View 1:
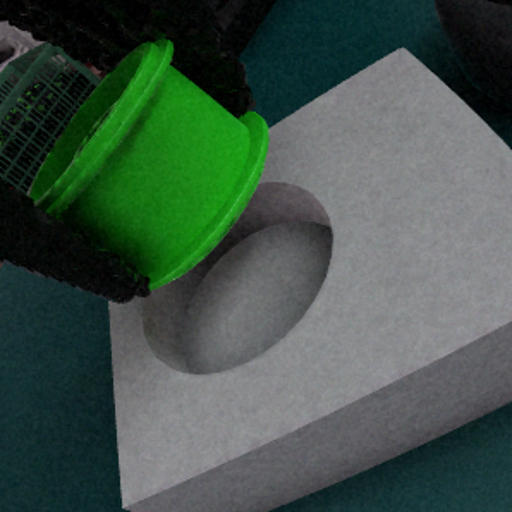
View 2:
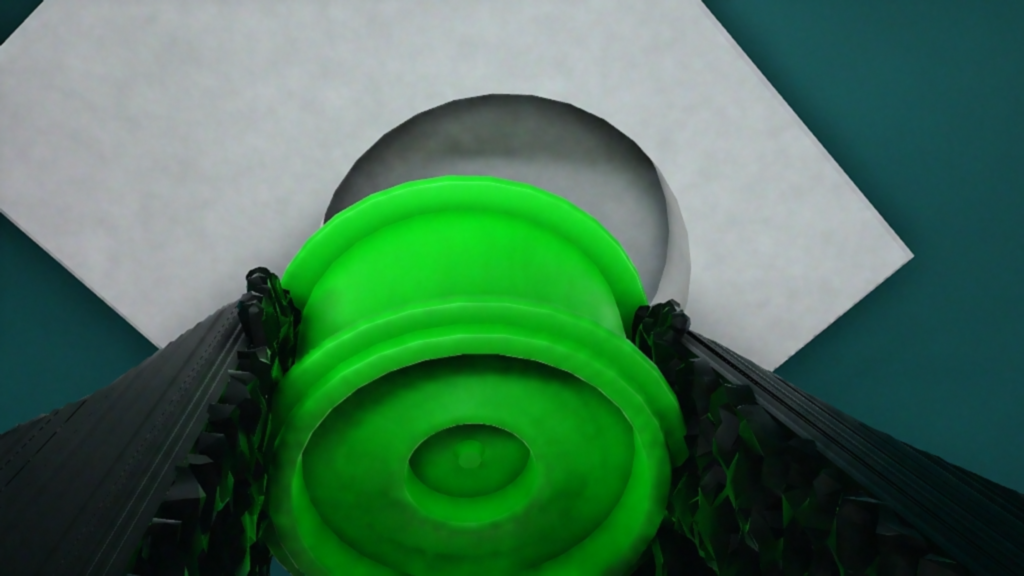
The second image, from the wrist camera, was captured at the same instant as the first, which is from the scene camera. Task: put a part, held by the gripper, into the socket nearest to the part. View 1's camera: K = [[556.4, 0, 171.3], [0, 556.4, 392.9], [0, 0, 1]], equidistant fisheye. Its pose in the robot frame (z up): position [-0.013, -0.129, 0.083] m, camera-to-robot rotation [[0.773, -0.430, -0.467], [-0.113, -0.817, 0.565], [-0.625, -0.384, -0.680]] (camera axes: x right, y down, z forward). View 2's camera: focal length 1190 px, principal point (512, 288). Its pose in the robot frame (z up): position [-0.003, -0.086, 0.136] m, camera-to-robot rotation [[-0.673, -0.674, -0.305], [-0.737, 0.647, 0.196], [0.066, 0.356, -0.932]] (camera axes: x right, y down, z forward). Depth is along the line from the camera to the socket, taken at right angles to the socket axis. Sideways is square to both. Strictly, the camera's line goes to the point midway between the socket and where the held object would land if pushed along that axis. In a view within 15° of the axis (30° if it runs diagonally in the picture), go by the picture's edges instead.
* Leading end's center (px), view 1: (195, 204)
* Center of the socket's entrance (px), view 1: (229, 270)
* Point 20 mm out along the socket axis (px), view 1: (151, 199)
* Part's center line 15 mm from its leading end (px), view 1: (119, 149)
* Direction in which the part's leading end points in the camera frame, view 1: [0.76, 0.41, 0.51]
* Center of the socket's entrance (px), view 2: (503, 280)
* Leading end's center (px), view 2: (460, 333)
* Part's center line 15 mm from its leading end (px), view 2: (468, 440)
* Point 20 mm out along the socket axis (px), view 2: (517, 362)
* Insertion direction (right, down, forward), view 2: [-0.07, -0.36, 0.93]
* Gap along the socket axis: 12.3 mm
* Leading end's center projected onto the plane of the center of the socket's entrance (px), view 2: (457, 285)
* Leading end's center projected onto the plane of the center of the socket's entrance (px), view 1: (238, 247)
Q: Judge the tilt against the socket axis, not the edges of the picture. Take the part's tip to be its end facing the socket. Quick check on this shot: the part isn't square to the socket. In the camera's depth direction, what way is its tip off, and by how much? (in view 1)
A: Toward the camera, 10.7°
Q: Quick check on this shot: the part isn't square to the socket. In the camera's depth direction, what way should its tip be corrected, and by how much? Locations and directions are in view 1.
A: Away from the camera, 10.7°
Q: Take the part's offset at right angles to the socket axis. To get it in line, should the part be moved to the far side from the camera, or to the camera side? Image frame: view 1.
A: To the camera side, 2.5 mm.
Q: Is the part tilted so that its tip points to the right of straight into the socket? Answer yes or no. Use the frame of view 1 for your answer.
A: yes
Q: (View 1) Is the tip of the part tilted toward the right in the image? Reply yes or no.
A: yes
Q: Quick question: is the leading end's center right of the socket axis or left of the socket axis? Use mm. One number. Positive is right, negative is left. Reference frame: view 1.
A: 4.0
